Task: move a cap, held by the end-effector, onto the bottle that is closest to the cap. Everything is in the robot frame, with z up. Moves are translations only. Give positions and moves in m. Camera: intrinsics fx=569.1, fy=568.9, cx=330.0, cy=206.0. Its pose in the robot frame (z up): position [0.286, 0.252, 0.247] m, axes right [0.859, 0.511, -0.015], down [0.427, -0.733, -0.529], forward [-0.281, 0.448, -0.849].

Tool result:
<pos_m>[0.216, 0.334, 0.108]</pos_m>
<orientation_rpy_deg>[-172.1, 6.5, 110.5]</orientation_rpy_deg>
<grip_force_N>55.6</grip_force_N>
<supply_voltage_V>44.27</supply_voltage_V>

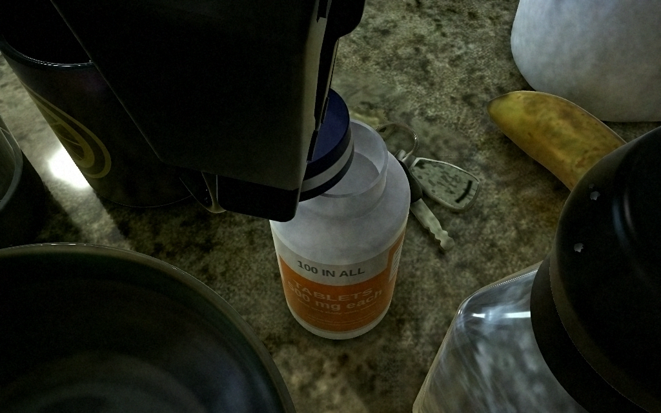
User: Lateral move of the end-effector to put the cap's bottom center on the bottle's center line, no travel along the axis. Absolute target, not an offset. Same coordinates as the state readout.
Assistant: [0.228, 0.344, 0.108]

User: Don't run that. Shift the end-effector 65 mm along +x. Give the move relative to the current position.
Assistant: [0.065, 0.000, 0.000]

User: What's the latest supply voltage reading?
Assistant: 44.27 V
